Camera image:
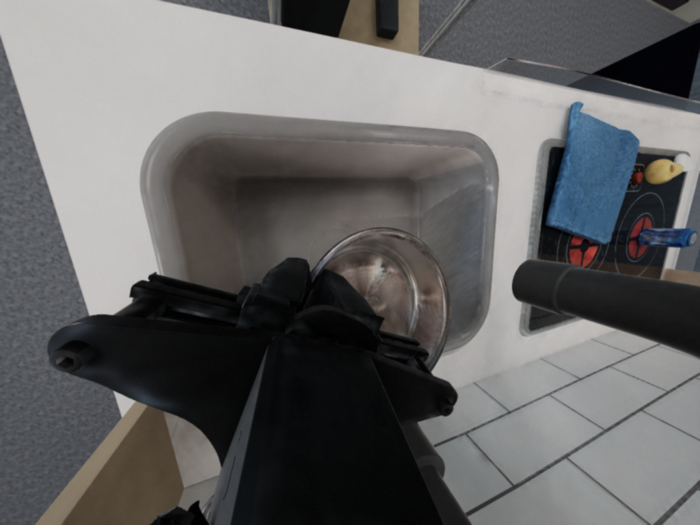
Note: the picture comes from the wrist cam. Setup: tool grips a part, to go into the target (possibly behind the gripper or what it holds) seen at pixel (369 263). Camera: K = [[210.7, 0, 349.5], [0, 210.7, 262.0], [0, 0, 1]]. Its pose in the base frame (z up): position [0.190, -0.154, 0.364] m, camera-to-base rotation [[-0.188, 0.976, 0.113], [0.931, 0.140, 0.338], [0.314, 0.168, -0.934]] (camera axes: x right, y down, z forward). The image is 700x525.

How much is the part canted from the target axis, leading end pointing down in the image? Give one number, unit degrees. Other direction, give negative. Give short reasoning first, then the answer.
Leading end at (362, 306)
30 mm back along its center line: (387, 316)
If it were straight, that would be at (382, 325)
The difference has a component of 8.1 px up in the image
At about 1.7 px/mm, that's 8.1 / 1.7 = 4.8 mm
Its tail end leans asin(4.8 / 30) = 9° that way, so its leading end points down in the image
Answer: 9
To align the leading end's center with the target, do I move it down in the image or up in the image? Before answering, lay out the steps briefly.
Leading end at (362, 306), target at (369, 263)
Gap along the axis ≈ 9.7 mm
Pushed straight in, it lands at (357, 301)
Its miss has a component of 36.3 px down in the image
Scale that way ≈ 1.35 px/mm
Offset = 36.3 / 1.35 = 26.9 mm
Answer: Up
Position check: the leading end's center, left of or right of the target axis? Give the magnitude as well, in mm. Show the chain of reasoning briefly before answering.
Leading end at (362, 306), target at (369, 263)
Gap along the axis ≈ 9.7 mm
Pushed straight in, it lands at (357, 301)
Its miss has a component of 11.3 px left
Scale that way ≈ 1.3 px/mm
Offset = 11.3 / 1.3 = 8.7 mm
Answer: 8.7 mm left
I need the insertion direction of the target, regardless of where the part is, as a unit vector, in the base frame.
[0.00, 0.00, -1.00]
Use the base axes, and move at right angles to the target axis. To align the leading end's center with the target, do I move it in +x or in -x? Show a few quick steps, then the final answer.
Move right ≈ 8.7 mm, along [-0.20, 0.98, 0.00]
Move down in the image ≈ -27.0 mm, along [0.98, 0.20, 0.00]
x: 8.7 × -0.2 + -27.0 × 0.98 = -28.2 mm
Answer: -x
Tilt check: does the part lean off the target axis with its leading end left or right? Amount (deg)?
5° left
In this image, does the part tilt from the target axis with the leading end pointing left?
Yes
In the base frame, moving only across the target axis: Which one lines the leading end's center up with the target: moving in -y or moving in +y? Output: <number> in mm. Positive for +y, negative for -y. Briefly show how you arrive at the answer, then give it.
Move right ≈ 8.7 mm, along [-0.20, 0.98, 0.00]
Move down in the image ≈ -27.0 mm, along [0.98, 0.20, 0.00]
y: 8.7 × 0.98 + -27.0 × 0.2 = 3.1 mm
Answer: 3.1
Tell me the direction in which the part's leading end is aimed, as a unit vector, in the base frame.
[0.17, -0.06, -0.98]
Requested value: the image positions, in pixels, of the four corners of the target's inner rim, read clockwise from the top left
(146, 122), (495, 146), (481, 335), (210, 411)
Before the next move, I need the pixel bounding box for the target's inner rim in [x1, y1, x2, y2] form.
[146, 122, 495, 411]
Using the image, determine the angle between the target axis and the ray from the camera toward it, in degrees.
26
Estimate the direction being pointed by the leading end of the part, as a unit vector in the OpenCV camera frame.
[-0.40, -0.01, 0.92]
